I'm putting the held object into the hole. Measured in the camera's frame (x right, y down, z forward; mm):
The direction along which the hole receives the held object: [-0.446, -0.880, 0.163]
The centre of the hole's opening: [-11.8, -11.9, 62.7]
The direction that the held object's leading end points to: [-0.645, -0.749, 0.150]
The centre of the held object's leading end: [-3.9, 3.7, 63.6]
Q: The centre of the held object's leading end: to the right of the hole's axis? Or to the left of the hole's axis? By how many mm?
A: Right, 0.4 mm

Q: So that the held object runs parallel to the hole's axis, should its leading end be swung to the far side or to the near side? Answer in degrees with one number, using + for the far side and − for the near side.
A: -0.7

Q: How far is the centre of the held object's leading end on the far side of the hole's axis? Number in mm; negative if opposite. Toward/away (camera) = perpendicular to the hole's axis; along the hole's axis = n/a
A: 3.8

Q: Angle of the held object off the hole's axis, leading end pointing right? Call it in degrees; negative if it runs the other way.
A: -13.7
